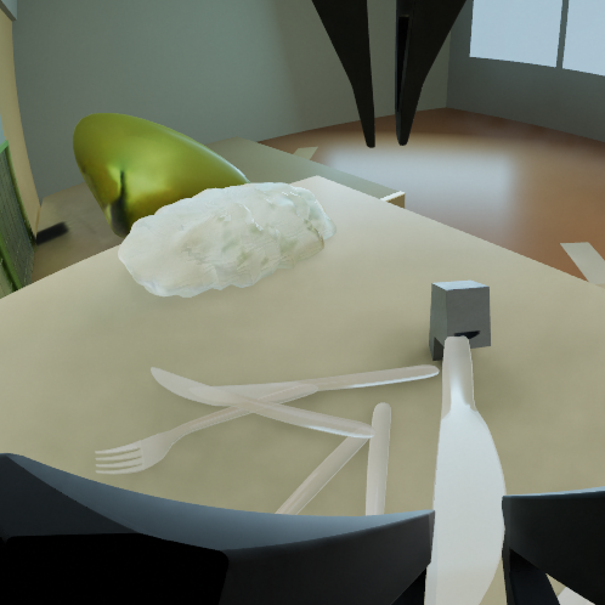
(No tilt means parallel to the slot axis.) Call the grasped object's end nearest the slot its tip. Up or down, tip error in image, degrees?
Up 2°
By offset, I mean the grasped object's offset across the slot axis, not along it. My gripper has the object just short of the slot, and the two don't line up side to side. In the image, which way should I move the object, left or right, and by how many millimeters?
Right, 9.1 mm
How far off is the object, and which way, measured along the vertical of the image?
2.2 mm toward the top
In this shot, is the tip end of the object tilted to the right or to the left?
It's tilted to the right.
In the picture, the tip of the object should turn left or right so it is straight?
left
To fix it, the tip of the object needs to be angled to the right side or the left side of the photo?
It needs to be angled to the left side.
